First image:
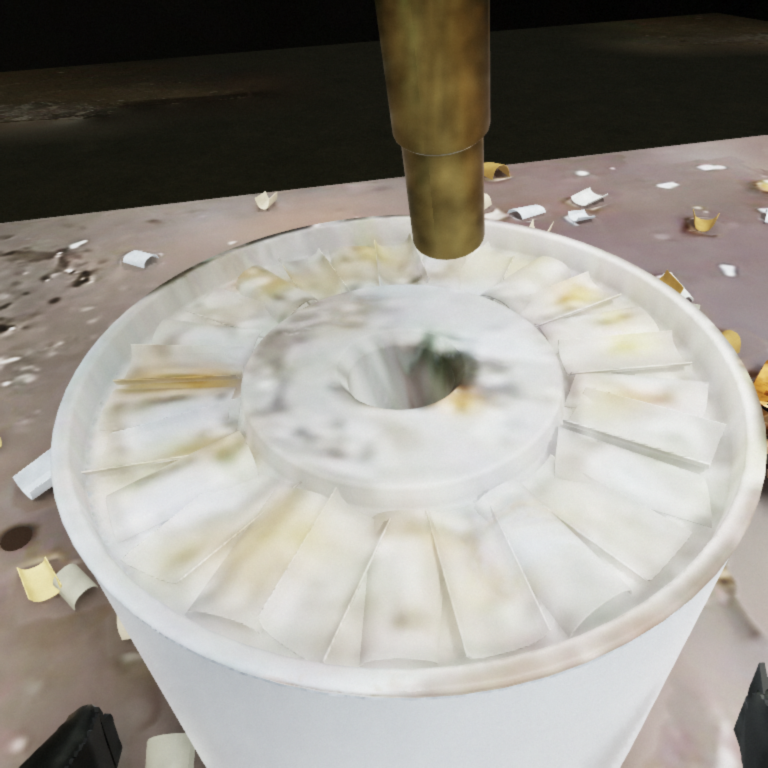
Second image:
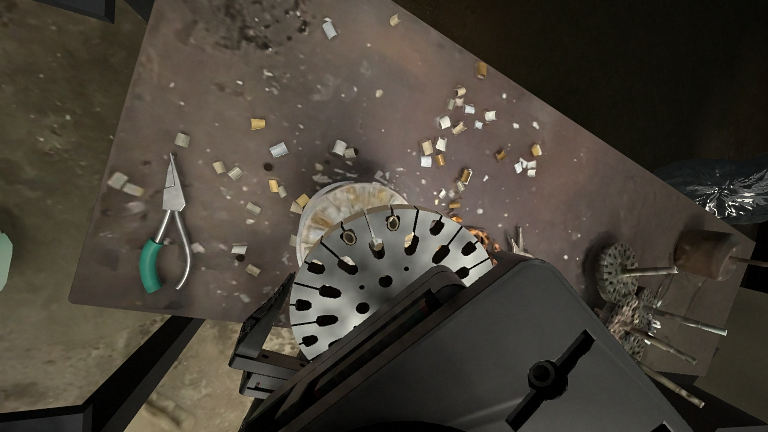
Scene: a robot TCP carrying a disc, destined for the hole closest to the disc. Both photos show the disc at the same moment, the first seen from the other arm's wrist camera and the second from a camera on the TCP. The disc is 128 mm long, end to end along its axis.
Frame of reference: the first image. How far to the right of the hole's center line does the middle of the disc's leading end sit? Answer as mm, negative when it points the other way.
+9.4
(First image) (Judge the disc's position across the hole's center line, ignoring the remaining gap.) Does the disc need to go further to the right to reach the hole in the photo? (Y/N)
N
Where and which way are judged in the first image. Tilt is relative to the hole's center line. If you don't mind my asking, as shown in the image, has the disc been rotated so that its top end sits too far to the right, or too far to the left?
Its top end sits 4.8° too far to the left.
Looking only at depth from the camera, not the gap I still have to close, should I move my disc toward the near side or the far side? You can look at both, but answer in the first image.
Toward the near side.
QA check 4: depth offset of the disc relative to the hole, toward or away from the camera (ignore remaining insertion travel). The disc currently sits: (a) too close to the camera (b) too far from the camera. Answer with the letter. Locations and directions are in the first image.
b
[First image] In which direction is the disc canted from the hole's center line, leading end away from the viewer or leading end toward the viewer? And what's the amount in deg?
Away, 12.4°
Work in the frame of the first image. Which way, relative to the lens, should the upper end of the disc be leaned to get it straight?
Away from the lens
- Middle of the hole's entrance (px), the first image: (400, 366)
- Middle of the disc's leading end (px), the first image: (448, 236)
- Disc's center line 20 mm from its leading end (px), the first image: (441, 138)
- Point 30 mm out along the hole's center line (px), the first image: (395, 229)
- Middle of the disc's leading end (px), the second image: (381, 248)
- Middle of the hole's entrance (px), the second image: (363, 244)
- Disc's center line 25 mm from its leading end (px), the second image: (384, 260)
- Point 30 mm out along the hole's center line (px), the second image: (370, 252)
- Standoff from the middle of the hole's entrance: 25.0 mm
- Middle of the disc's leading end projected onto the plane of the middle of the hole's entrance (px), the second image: (373, 242)
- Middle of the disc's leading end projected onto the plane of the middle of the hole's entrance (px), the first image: (445, 345)
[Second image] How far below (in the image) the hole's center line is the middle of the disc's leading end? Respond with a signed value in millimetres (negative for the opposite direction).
-0.8
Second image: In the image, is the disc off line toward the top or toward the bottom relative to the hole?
Toward the top
